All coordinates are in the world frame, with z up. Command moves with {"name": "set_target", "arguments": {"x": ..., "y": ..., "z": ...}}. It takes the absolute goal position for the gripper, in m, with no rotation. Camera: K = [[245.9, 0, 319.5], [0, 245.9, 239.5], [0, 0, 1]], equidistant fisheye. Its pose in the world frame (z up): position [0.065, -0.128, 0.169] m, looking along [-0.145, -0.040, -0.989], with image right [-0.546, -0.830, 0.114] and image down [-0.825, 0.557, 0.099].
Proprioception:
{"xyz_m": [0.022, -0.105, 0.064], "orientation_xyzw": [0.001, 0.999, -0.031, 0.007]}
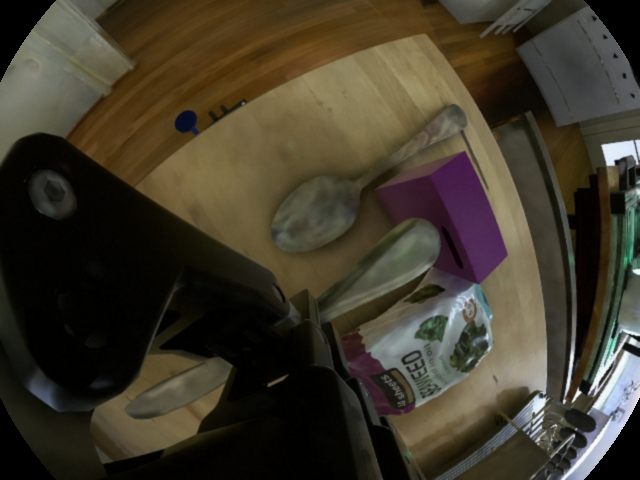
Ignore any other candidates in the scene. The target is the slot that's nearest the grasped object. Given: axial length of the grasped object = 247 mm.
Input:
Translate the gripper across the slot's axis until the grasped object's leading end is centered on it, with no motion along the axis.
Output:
{"name": "set_target", "arguments": {"x": 0.006, "y": -0.105, "z": 0.059}}
